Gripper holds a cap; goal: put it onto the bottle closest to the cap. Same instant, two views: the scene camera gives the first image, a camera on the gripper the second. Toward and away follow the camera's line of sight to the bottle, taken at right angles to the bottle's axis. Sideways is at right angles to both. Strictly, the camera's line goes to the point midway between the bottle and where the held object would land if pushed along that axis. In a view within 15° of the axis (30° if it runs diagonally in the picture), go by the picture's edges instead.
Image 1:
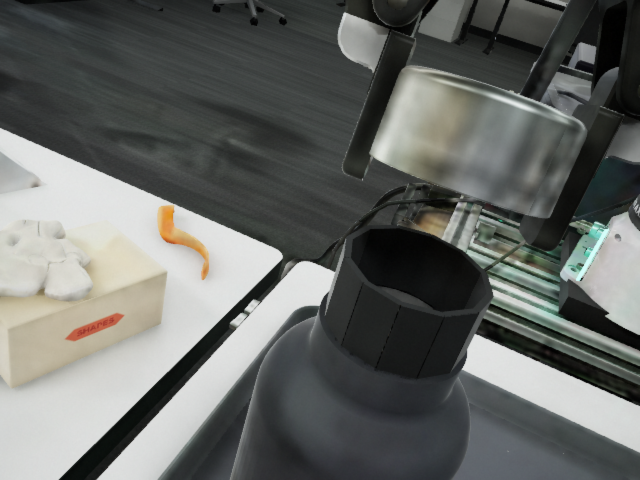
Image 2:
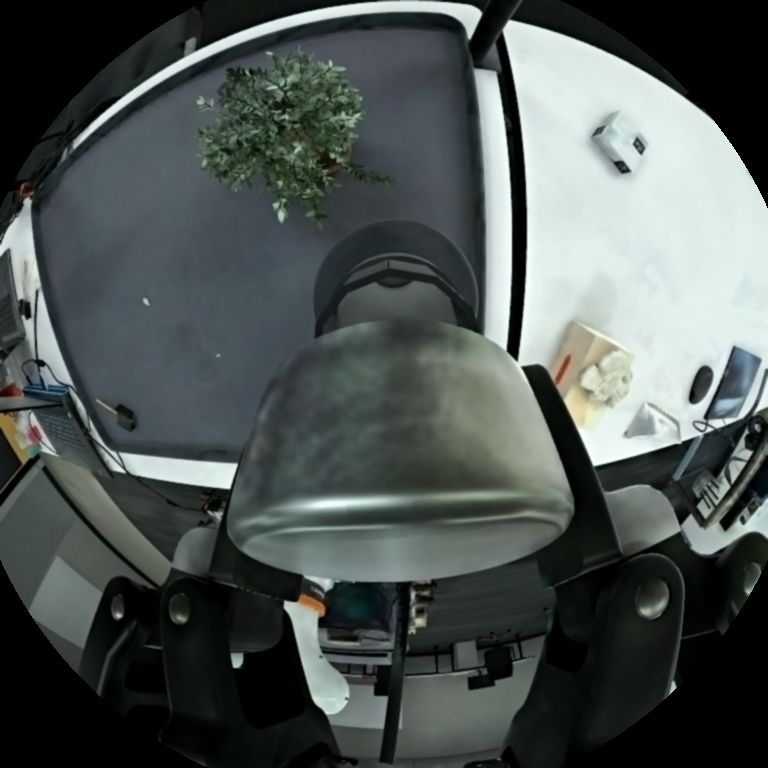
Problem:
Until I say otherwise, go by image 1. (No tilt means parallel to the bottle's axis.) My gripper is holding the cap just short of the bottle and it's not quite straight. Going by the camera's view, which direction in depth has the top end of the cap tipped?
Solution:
Away from the camera
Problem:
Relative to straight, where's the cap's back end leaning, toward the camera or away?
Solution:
It's leaning away from the camera.
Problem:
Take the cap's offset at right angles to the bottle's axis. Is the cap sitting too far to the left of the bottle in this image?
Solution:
No
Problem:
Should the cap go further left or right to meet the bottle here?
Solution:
left
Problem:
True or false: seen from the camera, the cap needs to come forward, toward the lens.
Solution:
True
